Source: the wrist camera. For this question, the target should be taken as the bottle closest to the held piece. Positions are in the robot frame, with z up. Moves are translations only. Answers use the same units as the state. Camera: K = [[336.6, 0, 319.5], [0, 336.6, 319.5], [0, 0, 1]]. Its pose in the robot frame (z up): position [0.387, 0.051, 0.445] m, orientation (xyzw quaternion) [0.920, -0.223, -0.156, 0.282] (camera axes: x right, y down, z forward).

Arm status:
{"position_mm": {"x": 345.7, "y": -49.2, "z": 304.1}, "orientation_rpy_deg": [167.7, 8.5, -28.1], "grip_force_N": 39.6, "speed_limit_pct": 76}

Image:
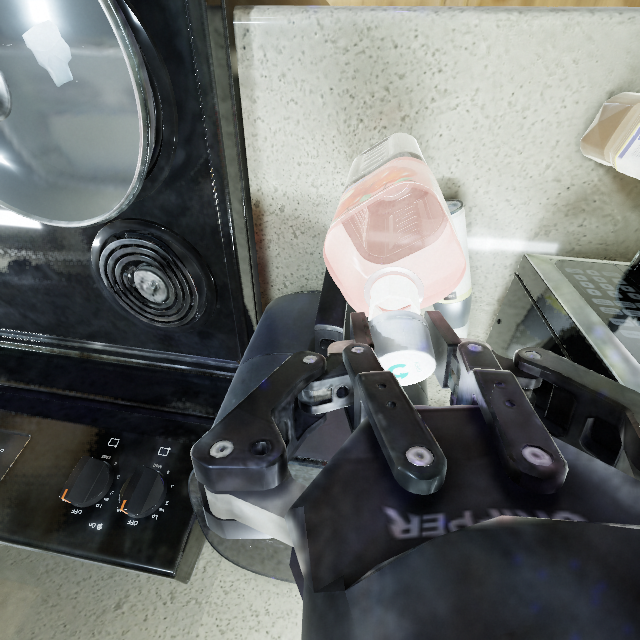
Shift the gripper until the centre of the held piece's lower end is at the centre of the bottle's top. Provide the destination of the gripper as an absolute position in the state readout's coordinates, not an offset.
{"x": 346.4, "y": -45.6, "z": 297.1}
